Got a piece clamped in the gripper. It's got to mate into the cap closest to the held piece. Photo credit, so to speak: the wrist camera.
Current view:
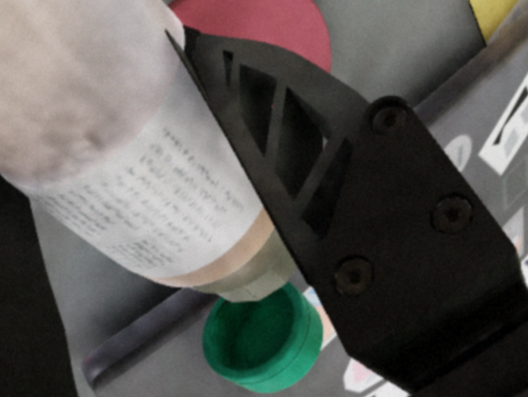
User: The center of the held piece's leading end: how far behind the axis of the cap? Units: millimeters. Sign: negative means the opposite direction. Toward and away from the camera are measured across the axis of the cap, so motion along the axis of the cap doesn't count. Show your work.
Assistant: Leading end at (252, 249), cap at (250, 325)
Gap along the axis ≈ 34.3 mm
Pushed straight in, it lands at (306, 297)
Its miss has a component of 24.3 px toward the viewer
Scale that way ≈ 2.23 px/mm
Offset = 24.3 / 2.23 = 10.9 mm
Answer: -10.9
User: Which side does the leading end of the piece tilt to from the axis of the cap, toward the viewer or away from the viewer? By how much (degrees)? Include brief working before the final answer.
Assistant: If it were straight, the piece would be seen about 45° from end-on
It's seen about 38° from end-on
Its rear end leans 45 - 38 = 7° toward the viewer, so its leading end points away from the viewer
Answer: Away, 7°
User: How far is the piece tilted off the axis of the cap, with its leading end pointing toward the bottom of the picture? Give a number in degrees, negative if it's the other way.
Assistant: -1
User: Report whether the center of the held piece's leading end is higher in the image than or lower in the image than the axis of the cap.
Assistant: Higher
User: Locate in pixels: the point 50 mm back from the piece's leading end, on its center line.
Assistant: (161, 166)
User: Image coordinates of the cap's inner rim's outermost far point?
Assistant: (223, 301)
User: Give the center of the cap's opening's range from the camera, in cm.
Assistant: 24.8 cm
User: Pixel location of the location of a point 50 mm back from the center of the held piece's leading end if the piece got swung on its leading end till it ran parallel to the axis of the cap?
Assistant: (151, 155)
